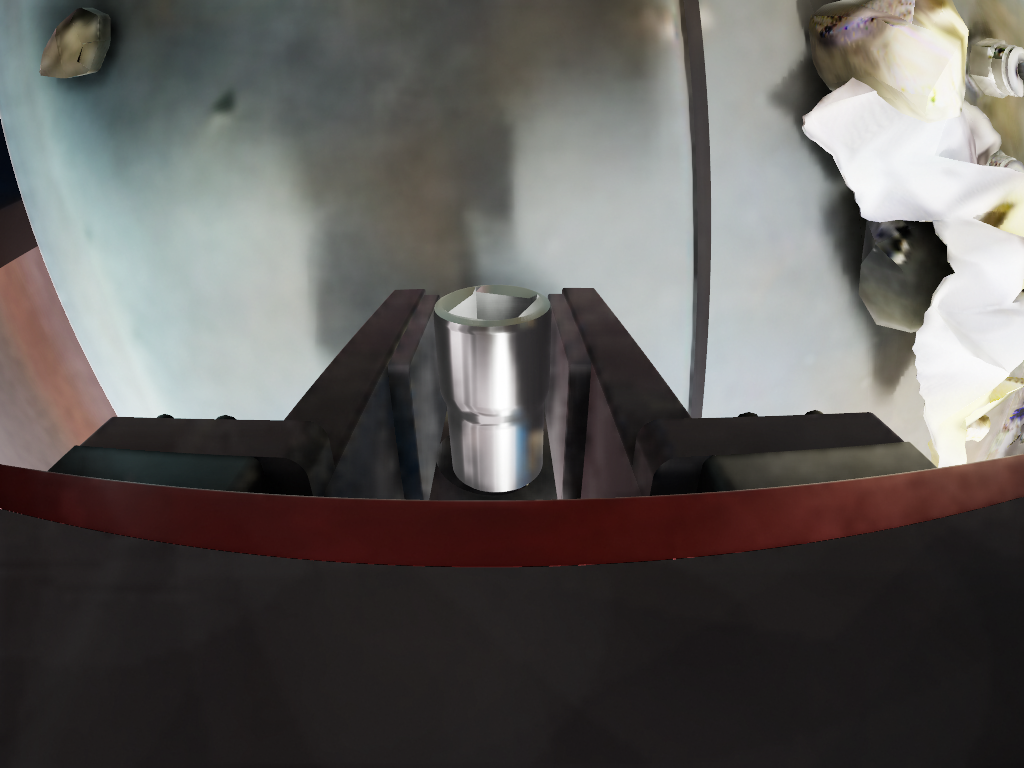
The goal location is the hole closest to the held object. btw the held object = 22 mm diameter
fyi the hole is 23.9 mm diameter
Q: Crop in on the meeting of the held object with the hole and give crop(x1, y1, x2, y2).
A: crop(320, 200, 720, 600)
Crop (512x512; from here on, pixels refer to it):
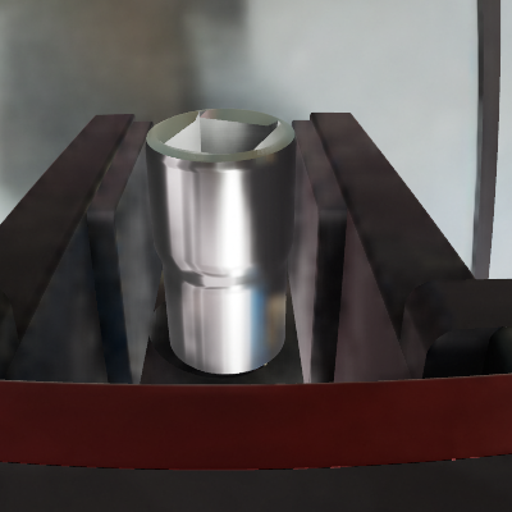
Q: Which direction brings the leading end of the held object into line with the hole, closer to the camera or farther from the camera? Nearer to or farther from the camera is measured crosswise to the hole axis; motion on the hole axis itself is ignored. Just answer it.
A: Farther
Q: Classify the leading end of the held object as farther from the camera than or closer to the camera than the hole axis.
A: Closer
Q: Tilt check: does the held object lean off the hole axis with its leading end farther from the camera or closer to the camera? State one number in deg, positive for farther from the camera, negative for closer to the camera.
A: -3
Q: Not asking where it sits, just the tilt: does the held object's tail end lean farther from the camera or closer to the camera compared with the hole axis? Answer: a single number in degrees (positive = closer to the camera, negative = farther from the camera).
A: -3
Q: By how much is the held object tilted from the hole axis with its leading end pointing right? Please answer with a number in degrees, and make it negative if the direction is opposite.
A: 8
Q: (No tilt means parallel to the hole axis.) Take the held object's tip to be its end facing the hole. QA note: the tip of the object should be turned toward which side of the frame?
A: Left
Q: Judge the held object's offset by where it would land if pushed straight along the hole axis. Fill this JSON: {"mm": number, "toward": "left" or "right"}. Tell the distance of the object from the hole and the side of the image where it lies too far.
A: {"mm": 2, "toward": "right"}
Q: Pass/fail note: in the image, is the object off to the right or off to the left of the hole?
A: Off to the right
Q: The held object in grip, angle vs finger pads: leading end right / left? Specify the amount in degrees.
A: Right, 1 deg
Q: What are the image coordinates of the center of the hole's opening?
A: (214, 330)
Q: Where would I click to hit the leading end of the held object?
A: (227, 339)
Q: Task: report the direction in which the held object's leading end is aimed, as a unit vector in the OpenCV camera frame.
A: [0.01, 0.87, 0.49]
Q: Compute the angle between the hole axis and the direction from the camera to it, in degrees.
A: 49 deg
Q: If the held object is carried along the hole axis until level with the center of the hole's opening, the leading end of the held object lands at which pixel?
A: (225, 352)
